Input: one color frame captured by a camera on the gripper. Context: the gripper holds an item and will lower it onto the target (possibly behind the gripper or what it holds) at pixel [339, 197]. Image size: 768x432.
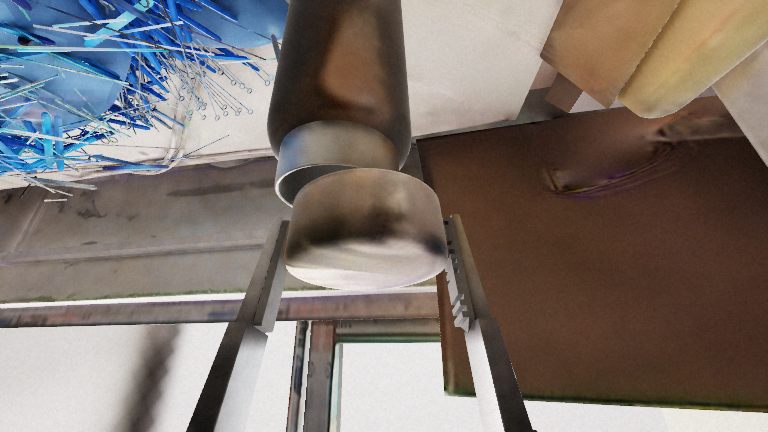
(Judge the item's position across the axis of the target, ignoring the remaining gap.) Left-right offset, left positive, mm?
-13.7 mm
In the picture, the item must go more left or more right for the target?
More left
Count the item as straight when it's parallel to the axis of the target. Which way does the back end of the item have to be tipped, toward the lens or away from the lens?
Away from the lens
